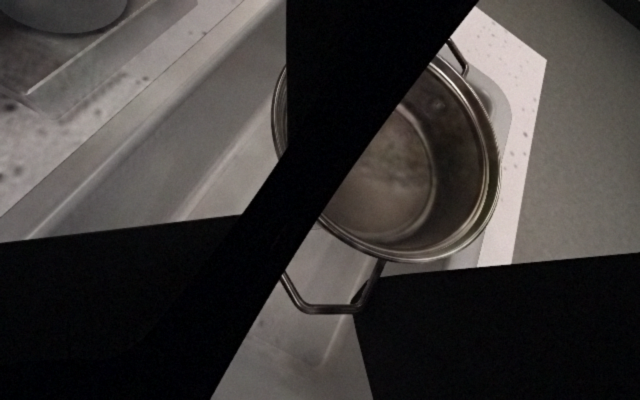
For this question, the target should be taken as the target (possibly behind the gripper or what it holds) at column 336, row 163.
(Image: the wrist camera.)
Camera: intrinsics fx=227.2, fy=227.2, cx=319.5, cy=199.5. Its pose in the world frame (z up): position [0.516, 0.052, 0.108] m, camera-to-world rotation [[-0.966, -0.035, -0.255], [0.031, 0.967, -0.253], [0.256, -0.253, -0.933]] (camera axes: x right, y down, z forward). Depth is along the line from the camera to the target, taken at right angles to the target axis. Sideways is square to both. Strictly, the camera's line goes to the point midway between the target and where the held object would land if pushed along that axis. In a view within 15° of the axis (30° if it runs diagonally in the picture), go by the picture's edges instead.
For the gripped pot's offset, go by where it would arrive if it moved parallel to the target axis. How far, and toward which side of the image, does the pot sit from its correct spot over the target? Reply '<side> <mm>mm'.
right 11mm
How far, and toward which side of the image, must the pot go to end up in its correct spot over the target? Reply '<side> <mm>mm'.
left 11mm
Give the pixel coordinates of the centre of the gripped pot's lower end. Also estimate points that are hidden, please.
[366, 161]
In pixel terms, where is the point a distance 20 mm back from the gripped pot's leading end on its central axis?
[387, 143]
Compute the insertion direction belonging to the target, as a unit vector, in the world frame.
[0.00, 0.00, -1.00]
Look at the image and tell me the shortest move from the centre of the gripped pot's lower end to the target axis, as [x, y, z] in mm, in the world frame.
[15.0, 0.5, 0.0]
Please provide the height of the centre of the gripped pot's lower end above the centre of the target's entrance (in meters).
0.004
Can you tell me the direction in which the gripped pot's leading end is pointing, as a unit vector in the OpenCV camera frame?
[-0.27, 0.24, 0.93]
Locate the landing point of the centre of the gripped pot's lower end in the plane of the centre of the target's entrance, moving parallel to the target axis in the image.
[362, 164]
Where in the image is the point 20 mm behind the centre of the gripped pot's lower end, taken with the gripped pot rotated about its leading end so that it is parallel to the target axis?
[386, 142]
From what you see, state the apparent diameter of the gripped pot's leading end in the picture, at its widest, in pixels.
161
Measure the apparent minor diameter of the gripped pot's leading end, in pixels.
136
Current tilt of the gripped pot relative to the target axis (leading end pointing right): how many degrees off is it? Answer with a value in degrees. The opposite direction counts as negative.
-1.2
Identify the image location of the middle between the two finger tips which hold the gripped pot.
[316, 262]
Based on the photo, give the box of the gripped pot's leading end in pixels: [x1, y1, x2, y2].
[286, 91, 433, 242]
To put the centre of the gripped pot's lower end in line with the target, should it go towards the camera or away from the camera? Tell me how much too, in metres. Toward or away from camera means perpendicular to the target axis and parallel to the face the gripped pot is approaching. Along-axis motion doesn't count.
0.011 m towards
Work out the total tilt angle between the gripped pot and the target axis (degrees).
1.2
